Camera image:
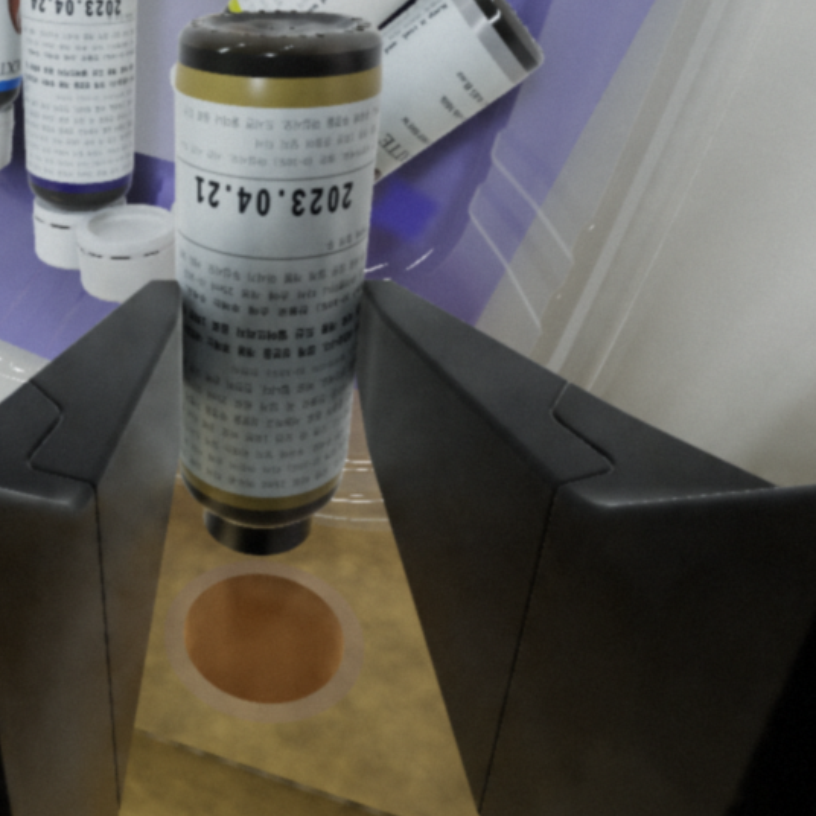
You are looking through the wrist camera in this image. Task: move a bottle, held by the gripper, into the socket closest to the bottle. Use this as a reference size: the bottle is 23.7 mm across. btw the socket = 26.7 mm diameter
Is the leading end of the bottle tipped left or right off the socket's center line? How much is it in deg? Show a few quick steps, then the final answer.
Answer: Leading end at x=258, y=516
50 mm back along its center line: x=272, y=190
If it were straight, that would be at x=277, y=191
The difference has a component of 4.2 px left
At about 8.31 px/mm, that's 4.2 / 8.31 = 0.5 mm
Its rear end leans asin(0.5 / 50) = 1° that way, so its leading end points right
Answer: right, 1°
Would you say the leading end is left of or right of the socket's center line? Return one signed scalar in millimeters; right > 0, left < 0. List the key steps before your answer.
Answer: Leading end at x=258, y=516, socket at x=263, y=633
Gap along the axis ≈ 29.8 mm
Pushed straight in, it lands at x=249, y=663
Its miss has a component of 11.8 px left
Scale that way ≈ 6.17 px/mm
Offset = 11.8 / 6.17 = 1.9 mm
Answer: -1.9
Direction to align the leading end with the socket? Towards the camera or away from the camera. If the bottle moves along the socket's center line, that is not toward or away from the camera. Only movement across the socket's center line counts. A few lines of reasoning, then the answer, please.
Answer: Leading end at x=258, y=516, socket at x=263, y=633
Gap along the axis ≈ 29.8 mm
Pushed straight in, it lands at x=249, y=663
Its miss has a component of 31.3 px towards the camera
Scale that way ≈ 4.99 px/mm
Offset = 31.3 / 4.99 = 6.3 mm
Answer: away
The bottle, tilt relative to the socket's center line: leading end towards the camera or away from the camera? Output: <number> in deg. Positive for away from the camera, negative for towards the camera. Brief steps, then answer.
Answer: If it were straight, the bottle would be seen about 49° from end-on
It's seen about 50° from end-on
Its rear end leans 50 - 49 = 1° away from the camera, so its leading end points towards the camera
Answer: -1
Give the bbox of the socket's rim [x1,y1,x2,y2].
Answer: [183, 574, 343, 703]
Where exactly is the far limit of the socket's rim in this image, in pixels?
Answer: x=266, y=574
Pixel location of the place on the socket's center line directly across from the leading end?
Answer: x=272, y=490
